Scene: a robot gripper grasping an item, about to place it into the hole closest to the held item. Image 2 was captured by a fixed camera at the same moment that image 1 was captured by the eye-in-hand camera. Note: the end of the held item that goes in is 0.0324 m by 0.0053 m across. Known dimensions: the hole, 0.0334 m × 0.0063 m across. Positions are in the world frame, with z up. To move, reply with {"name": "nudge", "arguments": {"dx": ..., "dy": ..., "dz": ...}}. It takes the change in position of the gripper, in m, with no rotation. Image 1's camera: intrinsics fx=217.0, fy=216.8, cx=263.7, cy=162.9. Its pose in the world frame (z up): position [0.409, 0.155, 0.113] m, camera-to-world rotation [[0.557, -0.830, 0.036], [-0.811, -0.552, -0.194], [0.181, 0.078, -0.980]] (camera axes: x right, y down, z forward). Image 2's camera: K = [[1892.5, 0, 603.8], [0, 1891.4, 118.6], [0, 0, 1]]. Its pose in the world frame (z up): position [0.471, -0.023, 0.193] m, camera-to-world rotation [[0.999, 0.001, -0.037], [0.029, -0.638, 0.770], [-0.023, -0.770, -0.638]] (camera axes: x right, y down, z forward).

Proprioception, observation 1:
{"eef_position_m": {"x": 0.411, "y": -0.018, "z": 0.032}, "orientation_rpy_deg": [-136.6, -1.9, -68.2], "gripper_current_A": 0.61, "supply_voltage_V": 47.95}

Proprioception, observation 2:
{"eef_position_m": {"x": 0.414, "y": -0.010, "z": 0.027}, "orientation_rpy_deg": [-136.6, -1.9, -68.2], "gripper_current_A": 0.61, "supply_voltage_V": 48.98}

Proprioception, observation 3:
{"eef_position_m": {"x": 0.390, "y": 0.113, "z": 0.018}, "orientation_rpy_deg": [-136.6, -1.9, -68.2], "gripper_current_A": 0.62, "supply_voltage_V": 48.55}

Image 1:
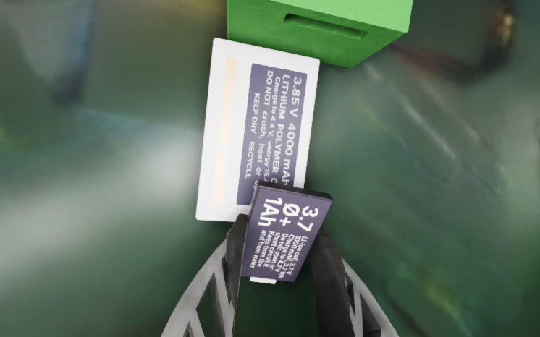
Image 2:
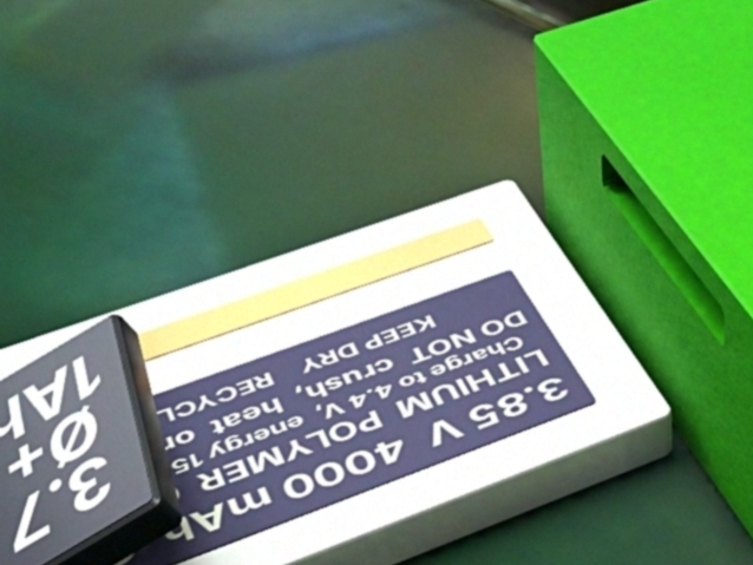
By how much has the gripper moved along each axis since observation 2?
{"x": -0.024, "y": 0.123, "z": -0.009}
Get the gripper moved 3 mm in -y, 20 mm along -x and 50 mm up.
{"name": "nudge", "arguments": {"dx": -0.020, "dy": -0.003, "dz": 0.050}}
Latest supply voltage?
48.55 V
